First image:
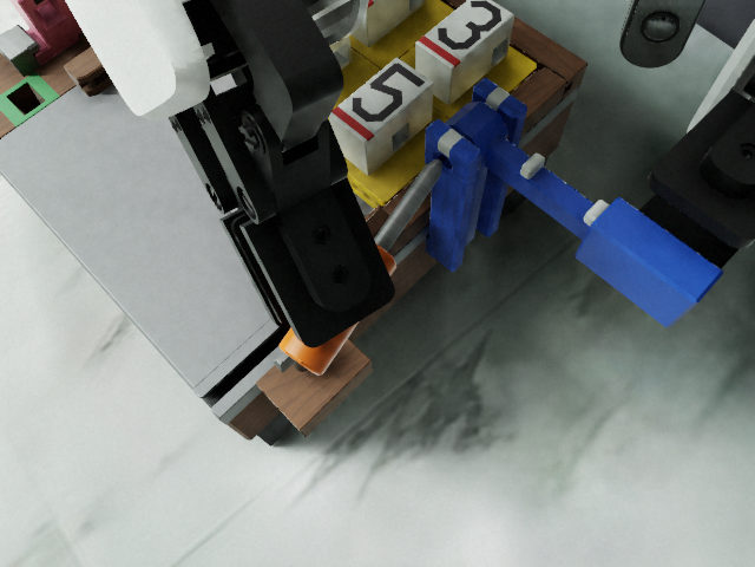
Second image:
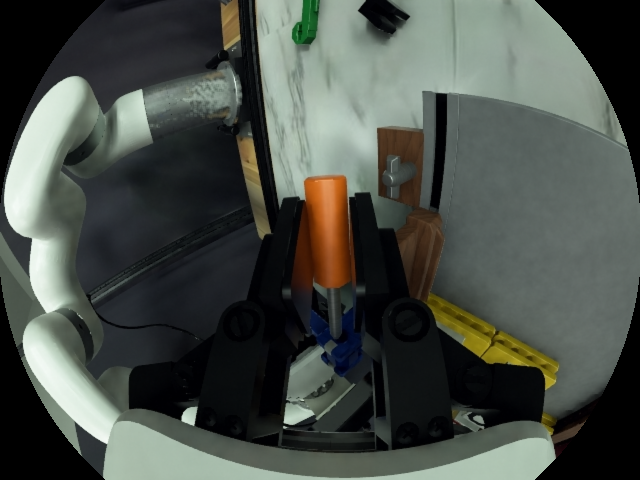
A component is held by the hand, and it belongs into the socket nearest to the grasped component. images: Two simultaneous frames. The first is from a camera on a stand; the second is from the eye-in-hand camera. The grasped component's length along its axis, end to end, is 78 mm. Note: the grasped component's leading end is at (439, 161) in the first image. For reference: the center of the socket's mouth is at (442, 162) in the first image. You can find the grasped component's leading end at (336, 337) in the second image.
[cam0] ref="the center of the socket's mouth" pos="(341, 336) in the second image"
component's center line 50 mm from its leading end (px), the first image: (351, 287)
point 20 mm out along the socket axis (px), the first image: (400, 200)
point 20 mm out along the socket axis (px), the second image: (339, 314)
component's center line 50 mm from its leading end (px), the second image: (330, 247)
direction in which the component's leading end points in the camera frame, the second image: [0.08, 0.93, 0.35]
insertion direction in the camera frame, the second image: [0.11, 0.82, 0.56]
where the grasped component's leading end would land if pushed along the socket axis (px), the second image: (336, 339)
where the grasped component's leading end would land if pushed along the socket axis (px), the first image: (443, 157)

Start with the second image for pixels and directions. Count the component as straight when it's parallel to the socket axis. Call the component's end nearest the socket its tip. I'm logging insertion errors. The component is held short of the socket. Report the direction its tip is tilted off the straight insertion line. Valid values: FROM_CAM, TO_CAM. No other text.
TO_CAM

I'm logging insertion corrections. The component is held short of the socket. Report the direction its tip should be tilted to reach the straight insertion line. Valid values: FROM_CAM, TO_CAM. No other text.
FROM_CAM

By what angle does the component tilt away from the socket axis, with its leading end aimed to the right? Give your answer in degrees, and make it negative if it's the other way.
-1

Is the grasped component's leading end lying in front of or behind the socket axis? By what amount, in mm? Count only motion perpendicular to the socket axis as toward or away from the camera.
in front, 1.8 mm

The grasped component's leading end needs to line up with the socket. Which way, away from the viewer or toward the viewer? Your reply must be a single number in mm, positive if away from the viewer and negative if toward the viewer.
1.8

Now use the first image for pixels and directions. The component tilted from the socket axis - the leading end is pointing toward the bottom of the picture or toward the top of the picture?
up

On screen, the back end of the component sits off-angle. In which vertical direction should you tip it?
Up

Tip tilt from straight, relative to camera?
5° toward the camera.

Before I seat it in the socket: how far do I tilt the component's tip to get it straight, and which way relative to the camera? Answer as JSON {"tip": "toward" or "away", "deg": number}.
{"tip": "away", "deg": 5}
